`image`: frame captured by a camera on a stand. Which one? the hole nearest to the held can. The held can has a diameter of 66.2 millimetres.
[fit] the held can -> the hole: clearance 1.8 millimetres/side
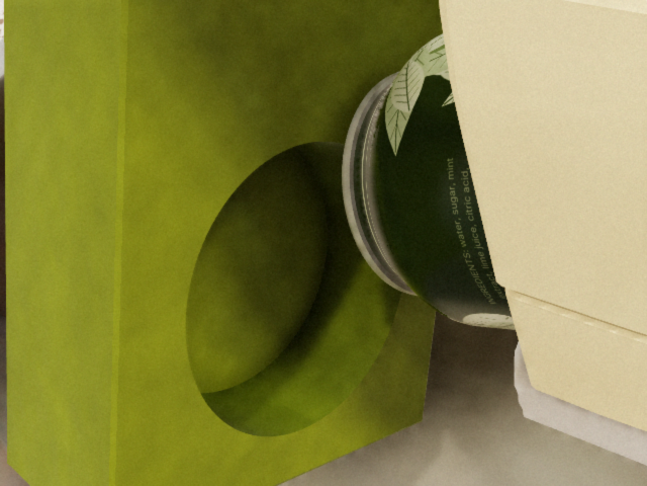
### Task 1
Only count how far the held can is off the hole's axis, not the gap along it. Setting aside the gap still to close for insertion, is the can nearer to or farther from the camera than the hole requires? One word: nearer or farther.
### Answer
farther
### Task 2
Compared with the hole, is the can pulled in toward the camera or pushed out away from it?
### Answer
Pushed out
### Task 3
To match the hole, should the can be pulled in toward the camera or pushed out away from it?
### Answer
Pulled in
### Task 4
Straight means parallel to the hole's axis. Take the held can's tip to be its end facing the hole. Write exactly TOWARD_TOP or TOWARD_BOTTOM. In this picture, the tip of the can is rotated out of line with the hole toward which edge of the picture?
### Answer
TOWARD_BOTTOM
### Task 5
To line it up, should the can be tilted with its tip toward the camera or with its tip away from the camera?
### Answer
Tilt it 7° with its tip toward the camera.
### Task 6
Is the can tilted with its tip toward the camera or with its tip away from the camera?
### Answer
It's tilted 7° with its tip away from the camera.
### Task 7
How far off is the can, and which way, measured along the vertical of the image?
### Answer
32 mm toward the top
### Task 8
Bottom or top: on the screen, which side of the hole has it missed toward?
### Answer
top
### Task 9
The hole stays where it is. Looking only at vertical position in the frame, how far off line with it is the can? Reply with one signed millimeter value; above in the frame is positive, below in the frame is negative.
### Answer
+32 mm
